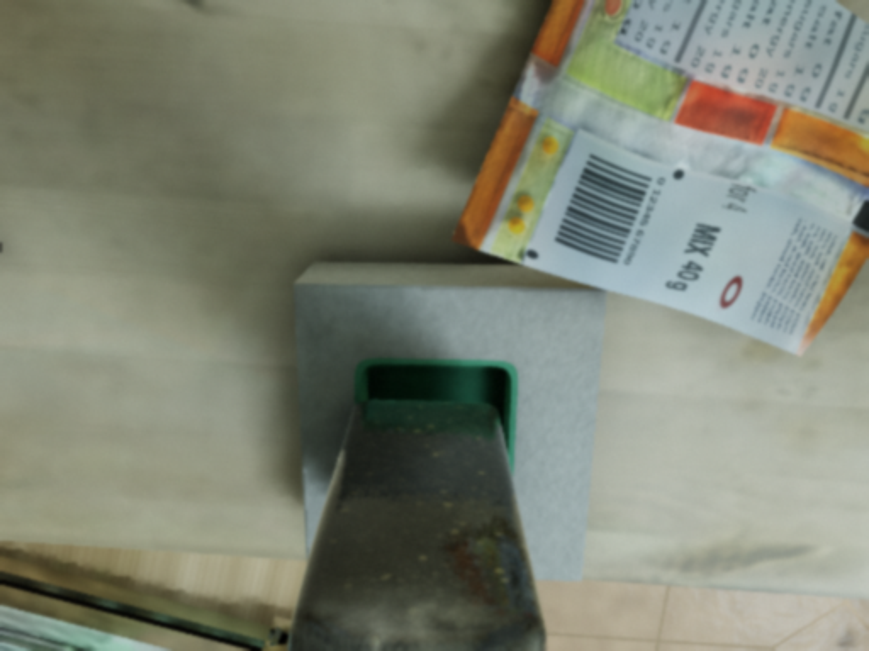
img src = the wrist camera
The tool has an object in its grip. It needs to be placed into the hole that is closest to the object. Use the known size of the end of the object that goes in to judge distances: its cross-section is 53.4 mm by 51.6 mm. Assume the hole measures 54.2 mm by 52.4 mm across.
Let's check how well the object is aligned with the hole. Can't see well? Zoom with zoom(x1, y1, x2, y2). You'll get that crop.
zoom(210, 260, 590, 640)
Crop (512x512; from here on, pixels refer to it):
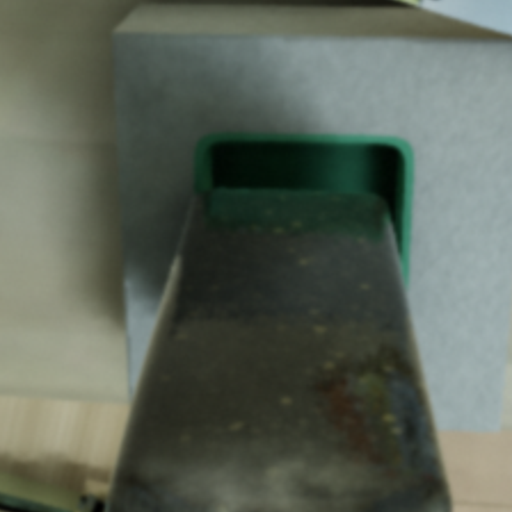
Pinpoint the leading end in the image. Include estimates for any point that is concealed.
(288, 272)
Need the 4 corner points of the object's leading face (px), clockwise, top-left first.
(192, 185), (388, 191), (378, 355), (193, 350)
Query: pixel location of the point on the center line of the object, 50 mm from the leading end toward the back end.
(284, 379)
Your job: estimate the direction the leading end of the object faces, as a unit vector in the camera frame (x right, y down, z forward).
[0.00, -0.28, 0.96]
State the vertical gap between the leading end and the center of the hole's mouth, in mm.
0.8 mm
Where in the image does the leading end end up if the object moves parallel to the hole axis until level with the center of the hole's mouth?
(288, 271)
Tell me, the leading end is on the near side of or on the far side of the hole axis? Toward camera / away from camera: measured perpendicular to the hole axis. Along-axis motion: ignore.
Far side
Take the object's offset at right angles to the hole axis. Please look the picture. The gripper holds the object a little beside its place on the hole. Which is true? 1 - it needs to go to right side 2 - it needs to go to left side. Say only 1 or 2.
1
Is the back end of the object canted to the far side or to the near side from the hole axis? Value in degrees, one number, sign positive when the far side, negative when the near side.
0
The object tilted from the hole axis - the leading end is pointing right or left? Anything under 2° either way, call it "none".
none
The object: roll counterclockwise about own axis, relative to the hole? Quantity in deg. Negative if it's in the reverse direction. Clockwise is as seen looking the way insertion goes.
-1
